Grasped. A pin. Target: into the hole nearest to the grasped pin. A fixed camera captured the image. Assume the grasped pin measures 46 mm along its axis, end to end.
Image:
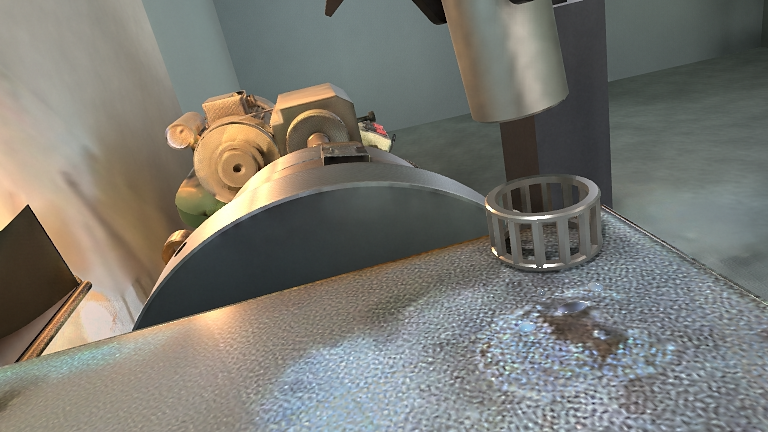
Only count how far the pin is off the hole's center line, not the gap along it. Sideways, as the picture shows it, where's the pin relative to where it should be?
Too far left
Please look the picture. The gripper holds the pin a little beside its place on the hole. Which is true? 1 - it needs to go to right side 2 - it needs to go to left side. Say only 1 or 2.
1
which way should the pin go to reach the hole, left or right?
right
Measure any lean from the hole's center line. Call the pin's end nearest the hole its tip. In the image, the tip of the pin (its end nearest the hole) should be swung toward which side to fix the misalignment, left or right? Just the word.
left
